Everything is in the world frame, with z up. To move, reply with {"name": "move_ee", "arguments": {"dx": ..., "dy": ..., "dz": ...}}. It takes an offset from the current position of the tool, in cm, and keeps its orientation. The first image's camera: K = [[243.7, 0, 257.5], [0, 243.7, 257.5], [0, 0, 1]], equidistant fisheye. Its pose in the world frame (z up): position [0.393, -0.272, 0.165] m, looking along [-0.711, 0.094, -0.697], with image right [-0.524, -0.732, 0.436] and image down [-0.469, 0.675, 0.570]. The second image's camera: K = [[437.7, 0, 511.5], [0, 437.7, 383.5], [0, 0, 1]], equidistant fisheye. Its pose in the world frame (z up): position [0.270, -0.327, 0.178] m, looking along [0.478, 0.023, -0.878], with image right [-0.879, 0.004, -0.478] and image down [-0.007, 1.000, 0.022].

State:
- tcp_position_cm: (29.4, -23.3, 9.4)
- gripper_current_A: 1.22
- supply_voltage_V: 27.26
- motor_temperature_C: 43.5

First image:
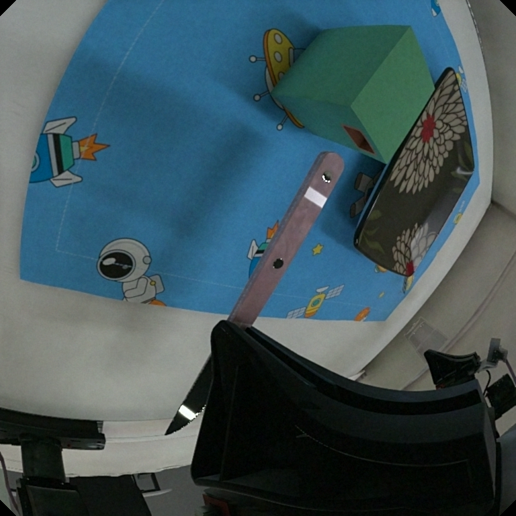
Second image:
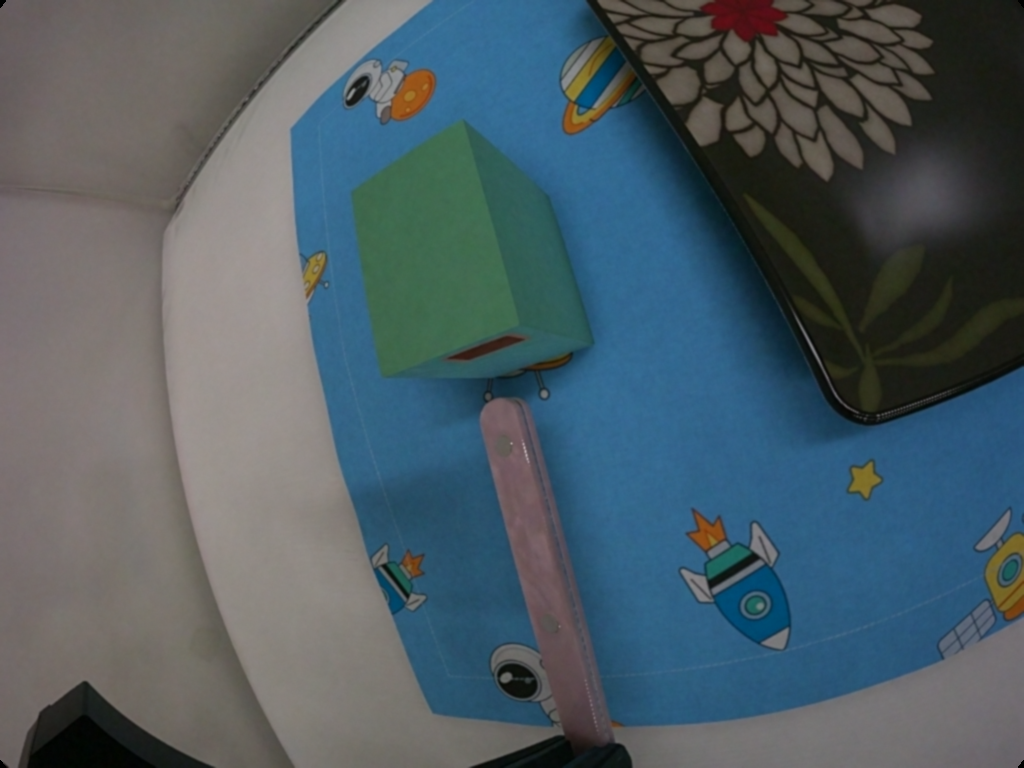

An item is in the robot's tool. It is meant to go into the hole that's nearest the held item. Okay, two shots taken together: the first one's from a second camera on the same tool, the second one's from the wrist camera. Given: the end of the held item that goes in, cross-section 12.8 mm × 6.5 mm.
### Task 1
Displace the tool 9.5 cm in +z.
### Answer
{"name": "move_ee", "arguments": {"dx": 0.0, "dy": 0.0, "dz": 9.5}}
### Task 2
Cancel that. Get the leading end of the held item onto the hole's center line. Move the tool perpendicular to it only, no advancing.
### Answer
{"name": "move_ee", "arguments": {"dx": -0.2, "dy": -0.1, "dz": 0.5}}
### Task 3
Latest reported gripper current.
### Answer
1.22 A
